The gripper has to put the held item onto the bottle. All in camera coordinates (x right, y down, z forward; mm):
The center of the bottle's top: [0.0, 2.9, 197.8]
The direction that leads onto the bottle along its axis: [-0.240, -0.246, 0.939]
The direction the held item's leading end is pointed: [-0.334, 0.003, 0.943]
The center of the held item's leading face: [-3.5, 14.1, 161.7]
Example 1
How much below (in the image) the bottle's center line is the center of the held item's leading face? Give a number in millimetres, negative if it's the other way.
1.7
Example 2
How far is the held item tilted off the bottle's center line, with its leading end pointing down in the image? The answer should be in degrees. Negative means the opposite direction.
14
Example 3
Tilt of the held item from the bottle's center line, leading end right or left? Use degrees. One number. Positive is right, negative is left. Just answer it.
-6
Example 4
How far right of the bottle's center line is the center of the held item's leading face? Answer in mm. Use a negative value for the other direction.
-12.5
